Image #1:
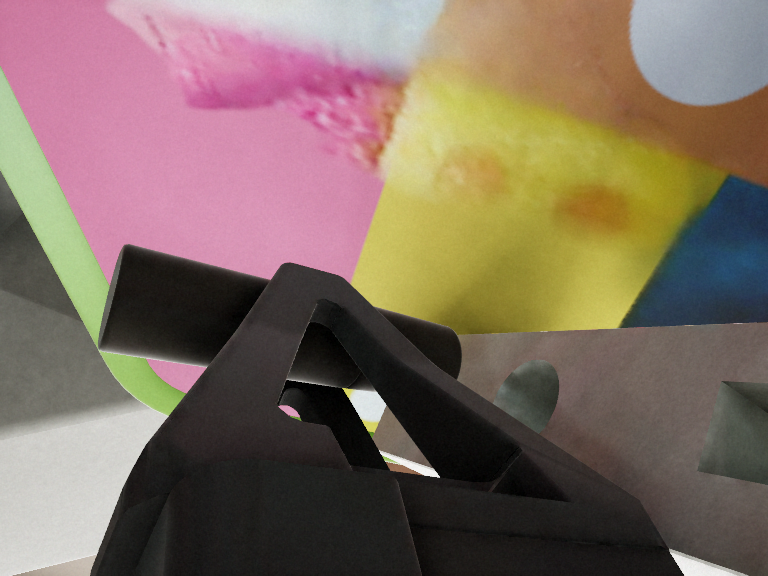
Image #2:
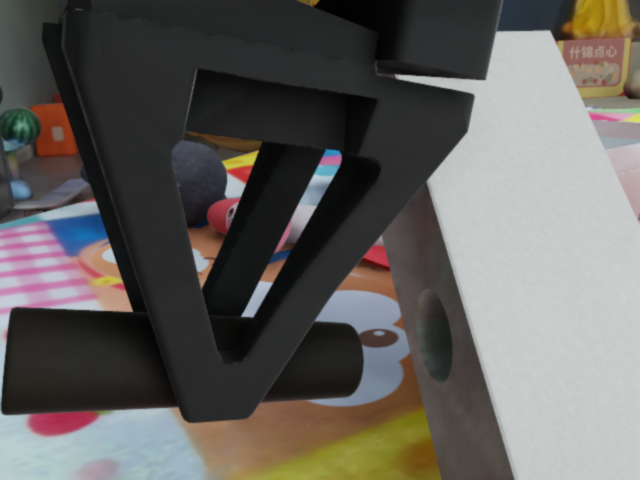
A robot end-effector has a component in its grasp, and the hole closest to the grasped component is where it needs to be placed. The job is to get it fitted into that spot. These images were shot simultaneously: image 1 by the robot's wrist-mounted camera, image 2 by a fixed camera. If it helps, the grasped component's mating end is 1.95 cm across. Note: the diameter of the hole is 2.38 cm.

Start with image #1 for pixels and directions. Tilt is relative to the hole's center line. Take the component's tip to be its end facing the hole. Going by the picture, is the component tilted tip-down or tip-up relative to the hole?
tip-up
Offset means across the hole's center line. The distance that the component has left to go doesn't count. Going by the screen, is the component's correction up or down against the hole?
The correction is up on the screen.
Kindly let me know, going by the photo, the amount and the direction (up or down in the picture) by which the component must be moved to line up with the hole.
Up, 2 mm
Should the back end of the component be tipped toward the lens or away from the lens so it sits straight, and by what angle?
Away from the lens, 6°
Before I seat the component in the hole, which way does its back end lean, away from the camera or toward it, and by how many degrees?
Toward the camera, by 6 degrees.
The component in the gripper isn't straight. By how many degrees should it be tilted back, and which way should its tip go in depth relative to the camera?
6°, tip toward the camera
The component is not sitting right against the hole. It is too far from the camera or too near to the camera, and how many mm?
Too far from the camera, by 3 mm.
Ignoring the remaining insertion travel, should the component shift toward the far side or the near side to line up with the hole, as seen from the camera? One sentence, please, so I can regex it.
It should shift toward the near side.
